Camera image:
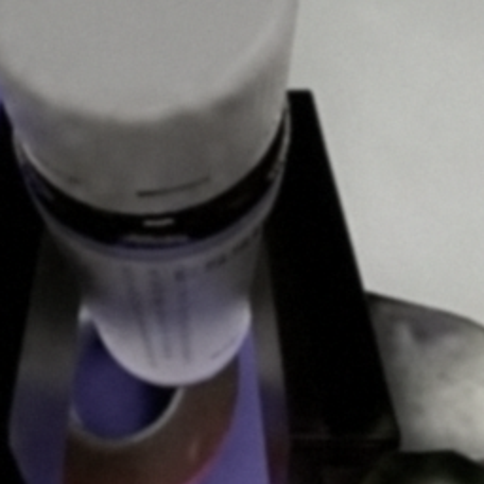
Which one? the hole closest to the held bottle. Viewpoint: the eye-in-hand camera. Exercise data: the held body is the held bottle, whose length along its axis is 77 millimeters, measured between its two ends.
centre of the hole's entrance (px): [118, 366]
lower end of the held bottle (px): [173, 309]
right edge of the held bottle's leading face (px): [247, 307]
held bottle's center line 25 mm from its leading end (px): [166, 254]

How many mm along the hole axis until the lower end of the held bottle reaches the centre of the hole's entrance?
Unclear from nearly end-on: about 34 to 51 mm. A side view would help.
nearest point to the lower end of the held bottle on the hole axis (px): [90, 306]
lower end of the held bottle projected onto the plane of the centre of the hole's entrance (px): [180, 368]

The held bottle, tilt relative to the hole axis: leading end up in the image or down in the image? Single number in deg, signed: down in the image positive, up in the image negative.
0

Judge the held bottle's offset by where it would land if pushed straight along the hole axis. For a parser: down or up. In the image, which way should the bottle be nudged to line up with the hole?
up

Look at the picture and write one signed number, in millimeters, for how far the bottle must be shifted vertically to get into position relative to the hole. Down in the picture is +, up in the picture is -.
-0.7 mm

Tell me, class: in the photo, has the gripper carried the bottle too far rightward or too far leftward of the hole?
It has carried it too far rightward.

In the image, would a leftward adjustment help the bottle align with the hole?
Yes
